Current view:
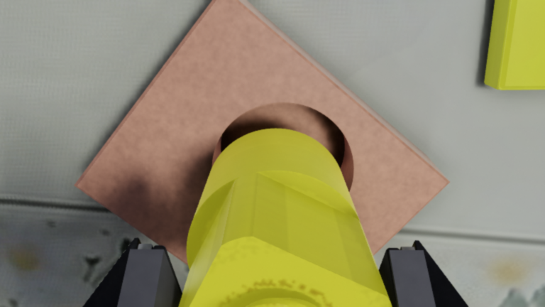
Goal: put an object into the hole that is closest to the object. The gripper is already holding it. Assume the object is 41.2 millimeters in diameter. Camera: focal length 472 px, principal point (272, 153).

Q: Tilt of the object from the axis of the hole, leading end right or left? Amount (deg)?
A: Left, 1°

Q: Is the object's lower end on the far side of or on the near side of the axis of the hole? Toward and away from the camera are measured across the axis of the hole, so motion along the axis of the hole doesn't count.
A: Far side

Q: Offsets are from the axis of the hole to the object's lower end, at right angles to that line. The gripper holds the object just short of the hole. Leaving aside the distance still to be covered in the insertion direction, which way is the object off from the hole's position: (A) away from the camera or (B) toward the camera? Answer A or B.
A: A

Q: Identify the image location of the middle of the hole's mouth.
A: (282, 172)

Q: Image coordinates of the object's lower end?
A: (275, 194)

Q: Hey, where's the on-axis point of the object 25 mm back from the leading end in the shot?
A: (275, 234)

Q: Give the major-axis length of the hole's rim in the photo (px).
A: 142 px

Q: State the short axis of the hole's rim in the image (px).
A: 132 px

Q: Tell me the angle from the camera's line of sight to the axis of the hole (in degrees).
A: 21°

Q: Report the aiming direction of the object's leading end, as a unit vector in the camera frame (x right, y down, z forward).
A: [0.00, -0.32, 0.95]

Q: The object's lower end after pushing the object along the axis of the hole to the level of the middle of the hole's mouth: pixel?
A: (275, 190)

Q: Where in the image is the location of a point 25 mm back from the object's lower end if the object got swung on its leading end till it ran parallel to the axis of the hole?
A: (274, 235)
